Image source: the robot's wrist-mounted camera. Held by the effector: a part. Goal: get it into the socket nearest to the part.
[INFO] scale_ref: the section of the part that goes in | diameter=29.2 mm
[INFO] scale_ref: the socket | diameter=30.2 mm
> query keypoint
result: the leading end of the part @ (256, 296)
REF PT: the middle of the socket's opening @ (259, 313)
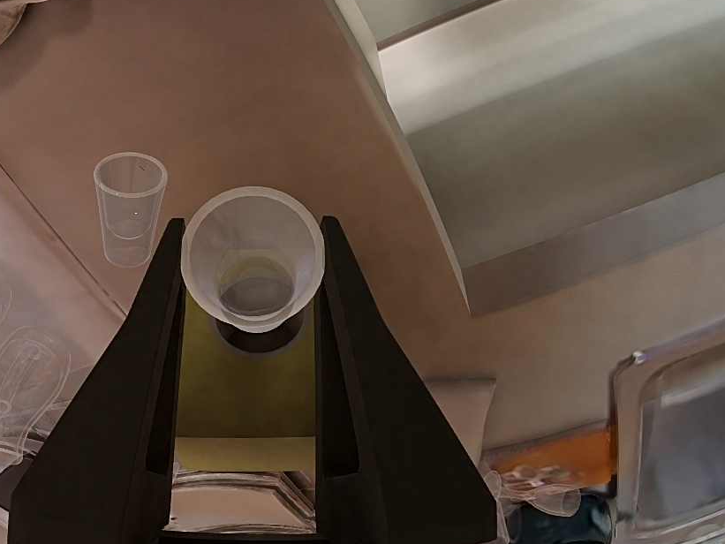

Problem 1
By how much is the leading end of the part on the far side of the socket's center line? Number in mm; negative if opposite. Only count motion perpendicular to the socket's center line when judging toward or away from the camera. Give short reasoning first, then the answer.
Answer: Leading end at (256, 296), socket at (259, 313)
Gap along the axis ≈ 9.9 mm
Pushed straight in, it lands at (258, 311)
Its miss has a component of 1.7 px away from the camera
Scale that way ≈ 2.52 px/mm
Offset = 1.7 / 2.52 = 0.7 mm
=> 0.7
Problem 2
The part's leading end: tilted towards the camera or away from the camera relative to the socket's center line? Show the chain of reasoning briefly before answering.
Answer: If it were straight, the part would be seen about 33° from end-on
It's seen about 11° from end-on
Its rear end leans 33 - 11 = 22° towards the camera, so its leading end points away from the camera
=> away
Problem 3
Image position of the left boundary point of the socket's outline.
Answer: (215, 317)
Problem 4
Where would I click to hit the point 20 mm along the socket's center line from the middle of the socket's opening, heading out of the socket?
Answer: (256, 280)
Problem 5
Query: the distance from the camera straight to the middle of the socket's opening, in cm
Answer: 17.6 cm
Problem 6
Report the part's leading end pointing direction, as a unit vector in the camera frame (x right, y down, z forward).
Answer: [0.06, 0.24, 0.97]
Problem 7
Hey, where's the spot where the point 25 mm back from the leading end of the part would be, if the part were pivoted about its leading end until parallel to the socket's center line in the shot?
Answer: (252, 248)
